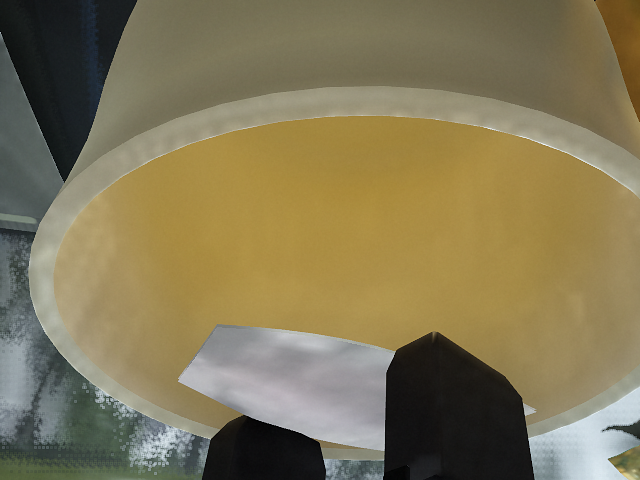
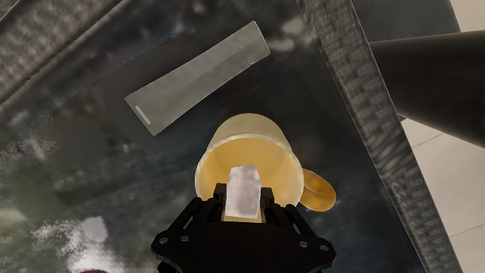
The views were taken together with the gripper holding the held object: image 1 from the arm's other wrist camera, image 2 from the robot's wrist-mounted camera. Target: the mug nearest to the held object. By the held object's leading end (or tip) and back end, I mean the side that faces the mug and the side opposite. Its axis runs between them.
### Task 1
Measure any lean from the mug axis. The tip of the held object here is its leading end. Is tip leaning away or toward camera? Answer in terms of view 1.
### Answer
toward
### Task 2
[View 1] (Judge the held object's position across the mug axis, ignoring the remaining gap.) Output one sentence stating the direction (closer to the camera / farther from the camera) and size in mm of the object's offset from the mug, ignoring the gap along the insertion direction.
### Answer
The object is 2 mm farther from the camera.
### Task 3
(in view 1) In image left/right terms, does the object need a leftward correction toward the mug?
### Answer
No
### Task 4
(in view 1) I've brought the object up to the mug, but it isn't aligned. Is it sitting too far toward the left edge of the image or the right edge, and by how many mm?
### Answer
The left edge, 4 mm
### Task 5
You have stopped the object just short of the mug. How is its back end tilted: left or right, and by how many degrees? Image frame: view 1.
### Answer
Right, 6.4°
